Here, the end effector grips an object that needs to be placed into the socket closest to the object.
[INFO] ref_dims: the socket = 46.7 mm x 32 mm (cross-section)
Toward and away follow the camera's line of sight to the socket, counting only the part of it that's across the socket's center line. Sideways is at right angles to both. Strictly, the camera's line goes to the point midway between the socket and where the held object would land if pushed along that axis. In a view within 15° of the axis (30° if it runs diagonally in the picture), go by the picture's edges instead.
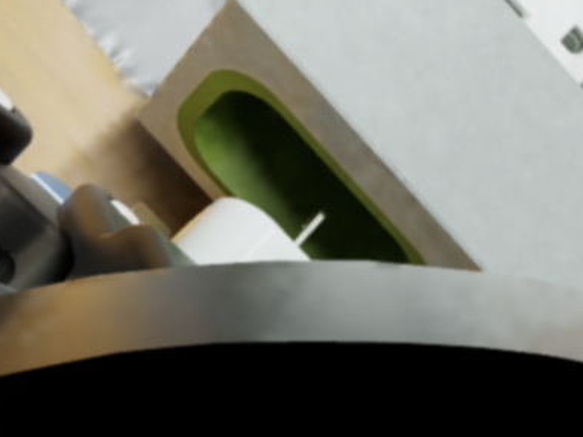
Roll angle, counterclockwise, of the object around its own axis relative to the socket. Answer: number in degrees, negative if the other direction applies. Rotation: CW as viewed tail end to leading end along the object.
1
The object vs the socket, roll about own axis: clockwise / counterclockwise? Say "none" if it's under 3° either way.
none
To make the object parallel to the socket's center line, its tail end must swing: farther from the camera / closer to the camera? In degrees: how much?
4° farther
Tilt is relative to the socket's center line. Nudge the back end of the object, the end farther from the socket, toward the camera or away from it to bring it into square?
Away from it
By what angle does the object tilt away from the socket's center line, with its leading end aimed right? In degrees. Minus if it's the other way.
-1
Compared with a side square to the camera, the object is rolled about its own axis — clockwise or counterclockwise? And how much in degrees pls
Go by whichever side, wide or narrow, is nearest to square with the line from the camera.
11° clockwise
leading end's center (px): (345, 239)
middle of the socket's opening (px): (297, 203)
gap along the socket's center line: 1.0 mm
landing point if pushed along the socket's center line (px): (348, 236)
